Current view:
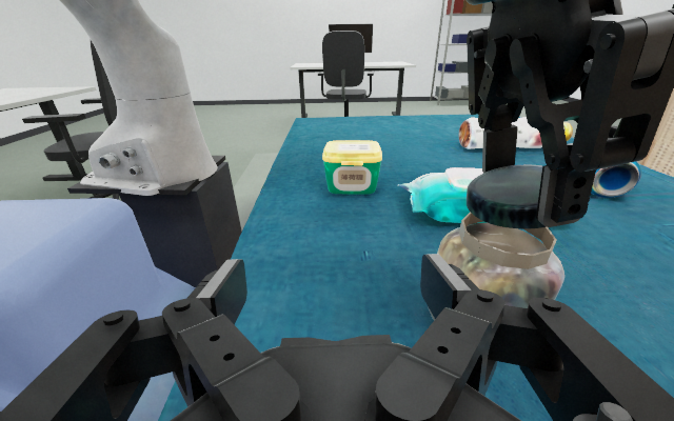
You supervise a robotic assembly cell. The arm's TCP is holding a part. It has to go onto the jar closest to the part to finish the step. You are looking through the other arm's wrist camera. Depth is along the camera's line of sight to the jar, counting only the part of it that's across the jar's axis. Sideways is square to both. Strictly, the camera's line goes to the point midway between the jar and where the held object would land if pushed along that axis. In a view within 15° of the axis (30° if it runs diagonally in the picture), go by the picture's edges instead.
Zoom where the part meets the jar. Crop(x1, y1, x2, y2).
crop(440, 150, 620, 330)
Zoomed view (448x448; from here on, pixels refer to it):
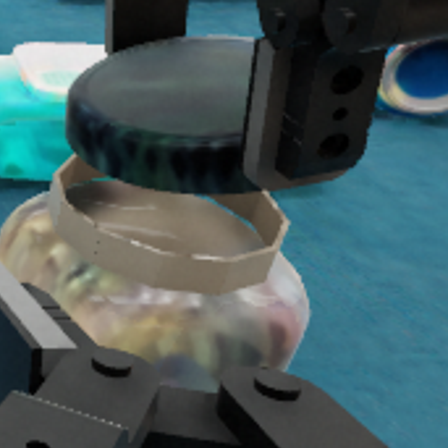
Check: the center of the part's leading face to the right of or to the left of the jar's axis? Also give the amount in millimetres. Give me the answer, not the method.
Right, 1.5 mm
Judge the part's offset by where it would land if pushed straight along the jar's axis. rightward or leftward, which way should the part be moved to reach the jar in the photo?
leftward
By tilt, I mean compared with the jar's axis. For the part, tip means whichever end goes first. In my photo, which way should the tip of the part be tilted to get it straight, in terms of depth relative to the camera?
Toward the camera
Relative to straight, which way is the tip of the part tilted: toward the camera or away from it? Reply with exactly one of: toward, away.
away
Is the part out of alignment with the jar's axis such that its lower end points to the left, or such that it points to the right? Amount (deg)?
Right, 9 degrees
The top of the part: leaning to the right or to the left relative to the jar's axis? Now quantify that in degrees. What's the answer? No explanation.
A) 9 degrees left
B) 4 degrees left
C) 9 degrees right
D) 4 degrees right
A
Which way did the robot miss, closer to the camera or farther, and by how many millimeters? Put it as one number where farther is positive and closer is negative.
+7.1 mm
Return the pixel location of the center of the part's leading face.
[193, 128]
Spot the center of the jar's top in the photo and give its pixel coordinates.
[165, 196]
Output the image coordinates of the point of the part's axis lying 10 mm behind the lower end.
[196, 97]
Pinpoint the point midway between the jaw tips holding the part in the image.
[207, 107]
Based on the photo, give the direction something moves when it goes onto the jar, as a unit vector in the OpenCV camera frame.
[0.01, 0.87, 0.49]
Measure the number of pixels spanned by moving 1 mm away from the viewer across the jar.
1.7
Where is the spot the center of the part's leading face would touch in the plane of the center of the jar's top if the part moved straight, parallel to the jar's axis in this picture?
[174, 186]
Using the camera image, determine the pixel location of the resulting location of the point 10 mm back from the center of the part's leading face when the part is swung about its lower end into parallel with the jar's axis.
[203, 96]
